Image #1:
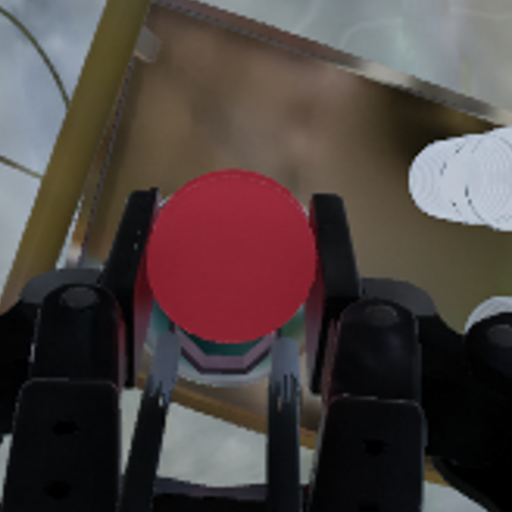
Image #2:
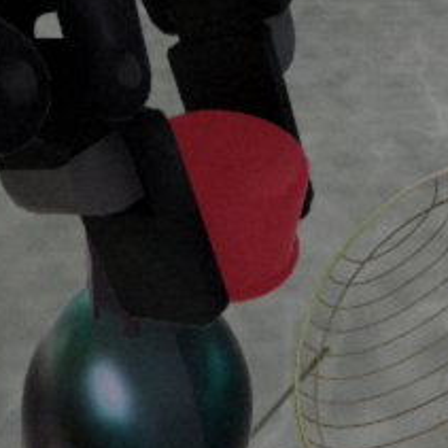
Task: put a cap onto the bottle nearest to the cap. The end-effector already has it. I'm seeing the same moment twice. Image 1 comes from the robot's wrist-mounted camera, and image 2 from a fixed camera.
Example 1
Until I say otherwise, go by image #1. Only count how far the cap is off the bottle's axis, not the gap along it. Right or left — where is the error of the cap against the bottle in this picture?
Right

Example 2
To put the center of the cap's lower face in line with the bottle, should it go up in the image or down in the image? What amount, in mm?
16.0 mm down
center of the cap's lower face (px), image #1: [231, 250]
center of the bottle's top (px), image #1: [226, 320]
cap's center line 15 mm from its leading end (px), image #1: [231, 258]
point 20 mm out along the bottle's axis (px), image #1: [223, 341]
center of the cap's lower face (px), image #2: [213, 242]
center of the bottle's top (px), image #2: [145, 237]
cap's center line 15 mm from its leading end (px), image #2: [222, 180]
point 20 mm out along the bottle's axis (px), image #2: [149, 158]
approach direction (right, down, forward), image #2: [-0.09, 0.72, 0.69]
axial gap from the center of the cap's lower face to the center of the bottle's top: 7.6 mm
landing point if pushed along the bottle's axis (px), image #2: [210, 270]
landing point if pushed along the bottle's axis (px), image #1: [232, 246]
